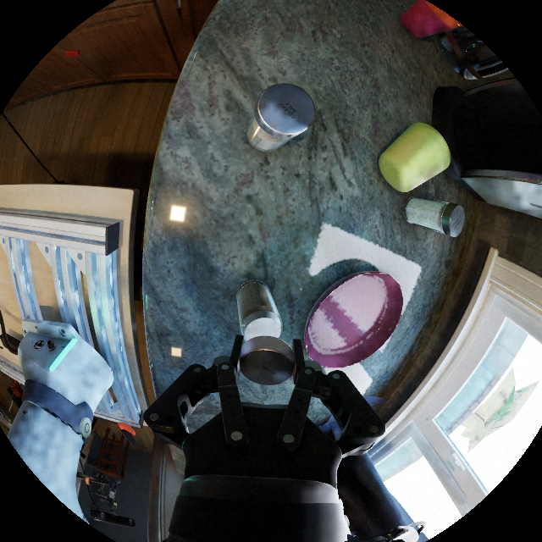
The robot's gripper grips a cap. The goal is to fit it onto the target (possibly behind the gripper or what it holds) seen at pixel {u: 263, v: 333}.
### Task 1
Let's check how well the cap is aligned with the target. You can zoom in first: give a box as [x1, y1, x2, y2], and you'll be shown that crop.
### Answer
[170, 250, 300, 380]
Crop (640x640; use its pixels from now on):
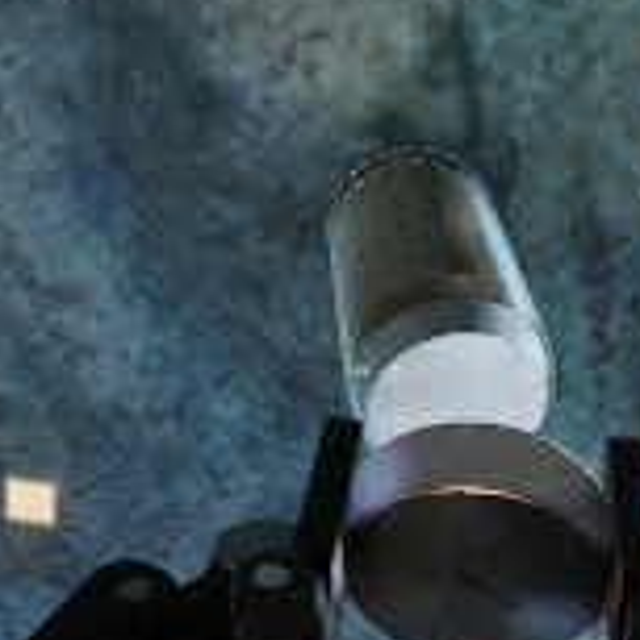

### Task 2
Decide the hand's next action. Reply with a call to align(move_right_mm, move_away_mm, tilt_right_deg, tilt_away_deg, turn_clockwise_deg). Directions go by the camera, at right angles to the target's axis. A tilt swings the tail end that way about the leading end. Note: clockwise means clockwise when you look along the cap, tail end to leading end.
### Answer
align(1.8, 6.5, 15, 4, 0)

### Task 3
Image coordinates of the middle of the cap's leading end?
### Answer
(478, 520)

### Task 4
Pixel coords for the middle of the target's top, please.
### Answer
(458, 411)

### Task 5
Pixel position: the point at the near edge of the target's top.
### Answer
(438, 332)

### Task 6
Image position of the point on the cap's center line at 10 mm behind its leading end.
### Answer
(473, 562)

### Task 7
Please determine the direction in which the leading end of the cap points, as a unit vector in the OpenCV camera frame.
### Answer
[0.07, -0.36, 0.93]

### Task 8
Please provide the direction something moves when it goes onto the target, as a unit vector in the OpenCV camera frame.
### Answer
[-0.20, -0.37, 0.91]

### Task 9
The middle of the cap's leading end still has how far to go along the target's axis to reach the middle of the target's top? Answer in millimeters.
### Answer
38 mm

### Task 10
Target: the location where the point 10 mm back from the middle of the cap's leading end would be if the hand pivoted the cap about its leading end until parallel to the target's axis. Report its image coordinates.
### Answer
(489, 562)

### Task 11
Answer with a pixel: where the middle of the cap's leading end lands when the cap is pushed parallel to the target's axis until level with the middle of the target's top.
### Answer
(443, 389)

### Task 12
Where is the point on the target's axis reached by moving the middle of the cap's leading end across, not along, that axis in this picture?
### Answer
(495, 542)
